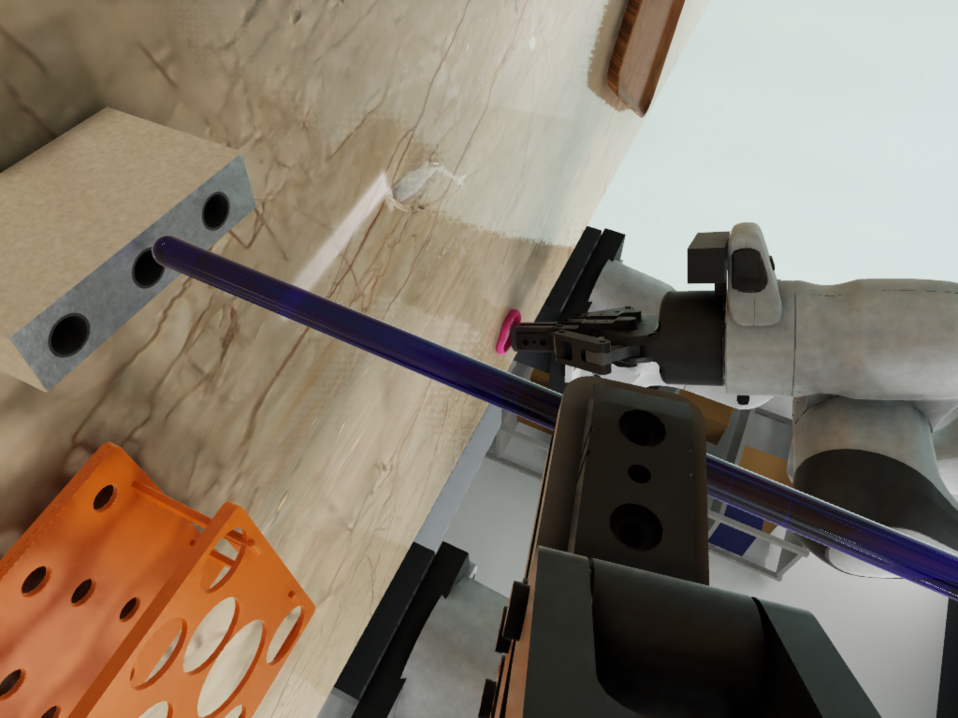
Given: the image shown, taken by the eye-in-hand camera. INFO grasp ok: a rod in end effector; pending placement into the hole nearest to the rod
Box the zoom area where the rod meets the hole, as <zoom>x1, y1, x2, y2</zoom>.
<zoom>100, 170, 250, 320</zoom>
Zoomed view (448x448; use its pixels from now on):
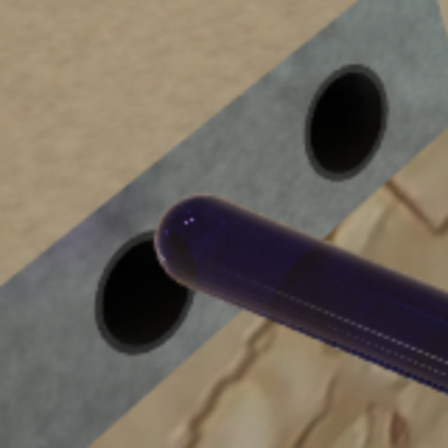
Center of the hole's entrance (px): (146, 292)
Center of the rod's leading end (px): (171, 227)
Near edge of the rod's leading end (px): (142, 216)
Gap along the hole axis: 2.3 mm
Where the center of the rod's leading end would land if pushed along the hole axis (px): (144, 217)
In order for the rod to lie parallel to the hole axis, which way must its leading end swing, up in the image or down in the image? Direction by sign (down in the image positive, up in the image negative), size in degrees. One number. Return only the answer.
1
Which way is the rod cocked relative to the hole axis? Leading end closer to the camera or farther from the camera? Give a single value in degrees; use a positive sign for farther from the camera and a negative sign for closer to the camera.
-1
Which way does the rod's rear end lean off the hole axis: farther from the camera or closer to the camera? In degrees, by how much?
1° farther
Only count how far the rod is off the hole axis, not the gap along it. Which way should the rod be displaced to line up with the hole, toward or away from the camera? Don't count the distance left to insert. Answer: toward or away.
away
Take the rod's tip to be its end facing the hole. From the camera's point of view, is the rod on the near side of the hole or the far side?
The near side.
